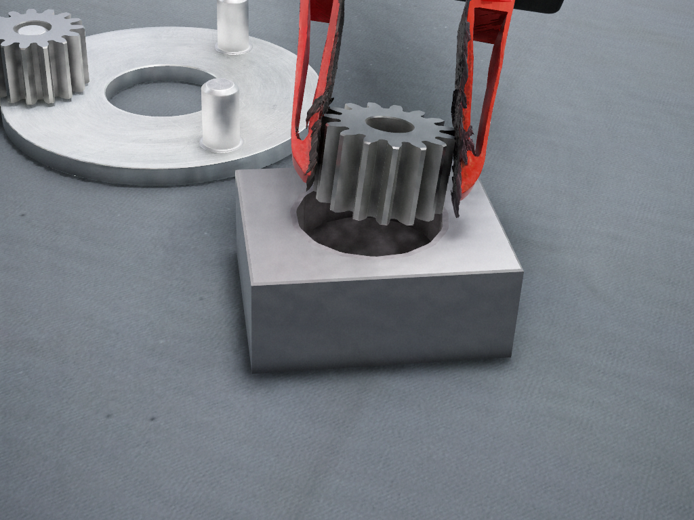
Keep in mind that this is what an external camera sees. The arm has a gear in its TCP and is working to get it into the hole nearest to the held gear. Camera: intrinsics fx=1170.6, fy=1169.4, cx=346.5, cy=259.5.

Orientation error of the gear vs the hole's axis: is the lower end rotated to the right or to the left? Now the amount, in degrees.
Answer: left, 5°
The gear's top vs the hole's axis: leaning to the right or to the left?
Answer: right
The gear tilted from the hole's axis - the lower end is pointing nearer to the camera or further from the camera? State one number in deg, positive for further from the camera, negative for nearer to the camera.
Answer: -9
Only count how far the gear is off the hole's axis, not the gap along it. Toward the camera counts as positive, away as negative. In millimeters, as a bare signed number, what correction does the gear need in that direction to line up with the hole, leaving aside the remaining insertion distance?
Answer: 3
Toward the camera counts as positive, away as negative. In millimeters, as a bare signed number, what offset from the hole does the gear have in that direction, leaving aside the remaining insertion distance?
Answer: -3
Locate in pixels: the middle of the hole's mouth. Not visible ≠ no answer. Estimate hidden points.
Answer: x=369, y=215
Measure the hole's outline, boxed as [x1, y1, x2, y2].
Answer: [297, 179, 442, 256]
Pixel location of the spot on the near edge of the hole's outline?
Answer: x=367, y=256
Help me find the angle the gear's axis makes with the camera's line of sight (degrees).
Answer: 68°
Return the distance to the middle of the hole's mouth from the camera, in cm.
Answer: 37.6 cm
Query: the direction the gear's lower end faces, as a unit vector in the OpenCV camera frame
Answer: [-0.13, 0.90, 0.42]
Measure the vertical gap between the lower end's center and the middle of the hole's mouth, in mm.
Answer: 4 mm
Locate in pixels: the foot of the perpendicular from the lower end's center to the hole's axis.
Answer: x=370, y=203
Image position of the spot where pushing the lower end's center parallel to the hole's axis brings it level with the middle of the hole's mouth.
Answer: x=377, y=210
